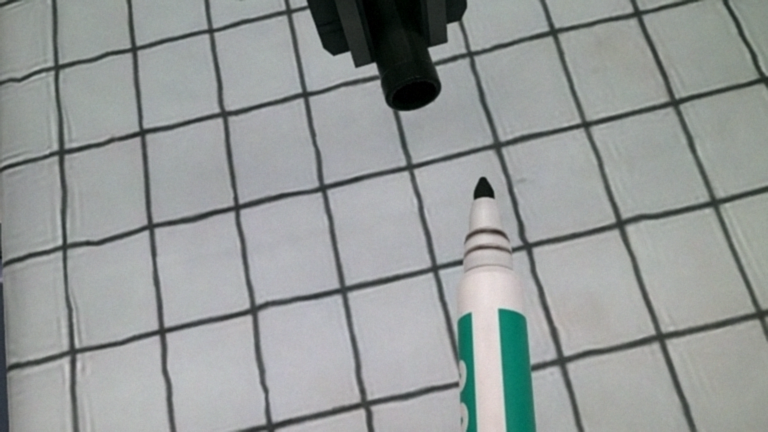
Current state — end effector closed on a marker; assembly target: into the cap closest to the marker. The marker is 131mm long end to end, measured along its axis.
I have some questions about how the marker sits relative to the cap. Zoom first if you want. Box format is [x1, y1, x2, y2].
[290, 10, 620, 340]
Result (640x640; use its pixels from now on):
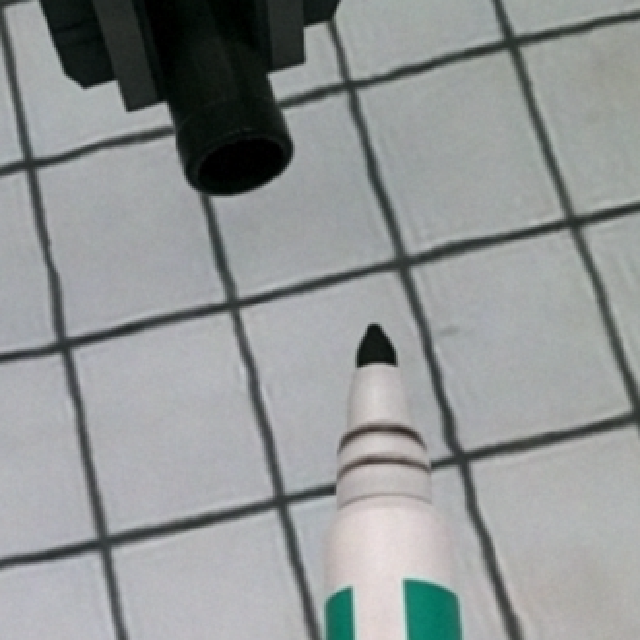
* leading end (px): (374, 325)
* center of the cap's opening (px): (240, 165)
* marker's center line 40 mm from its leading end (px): (391, 600)
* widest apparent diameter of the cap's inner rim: 90 px
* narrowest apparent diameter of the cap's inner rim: 48 px
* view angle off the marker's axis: 56 degrees
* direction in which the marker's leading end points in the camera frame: [0.01, -0.85, 0.52]
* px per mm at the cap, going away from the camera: 3.8
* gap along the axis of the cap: 30.9 mm
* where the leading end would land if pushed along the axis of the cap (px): (310, 138)

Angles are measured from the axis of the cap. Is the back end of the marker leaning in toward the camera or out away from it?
toward

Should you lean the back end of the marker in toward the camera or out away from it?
away

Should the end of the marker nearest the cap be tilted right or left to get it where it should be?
left

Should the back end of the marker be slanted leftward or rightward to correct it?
It should be slanted rightward.
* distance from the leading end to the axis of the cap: 10.6 mm
